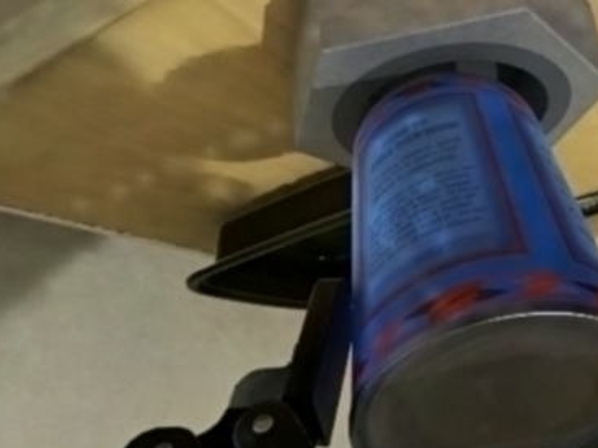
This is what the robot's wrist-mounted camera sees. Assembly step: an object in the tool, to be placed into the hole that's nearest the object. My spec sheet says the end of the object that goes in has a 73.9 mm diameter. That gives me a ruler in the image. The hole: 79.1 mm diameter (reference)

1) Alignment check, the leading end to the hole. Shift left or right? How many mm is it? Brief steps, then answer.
Leading end at (450, 158), hole at (455, 119)
Gap along the axis ≈ 21.5 mm
Pushed straight in, it lands at (442, 111)
Its miss has a component of 11.3 px left
Scale that way ≈ 2.45 px/mm
Offset = 11.3 / 2.45 = 4.6 mm
Answer: right, 4.6 mm
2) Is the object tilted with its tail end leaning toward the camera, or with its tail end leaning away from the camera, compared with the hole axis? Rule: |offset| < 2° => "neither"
toward
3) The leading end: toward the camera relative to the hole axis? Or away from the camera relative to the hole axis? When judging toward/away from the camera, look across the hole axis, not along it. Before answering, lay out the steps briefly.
Leading end at (450, 158), hole at (455, 119)
Gap along the axis ≈ 21.5 mm
Pushed straight in, it lands at (442, 111)
Its miss has a component of 9.3 px toward the camera
Scale that way ≈ 1.27 px/mm
Offset = 9.3 / 1.27 = 7.3 mm
Answer: toward
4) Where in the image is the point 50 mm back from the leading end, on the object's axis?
(470, 244)
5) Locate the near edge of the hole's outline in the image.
(446, 62)
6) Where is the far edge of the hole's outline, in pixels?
(462, 160)
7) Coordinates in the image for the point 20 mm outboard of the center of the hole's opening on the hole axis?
(463, 161)
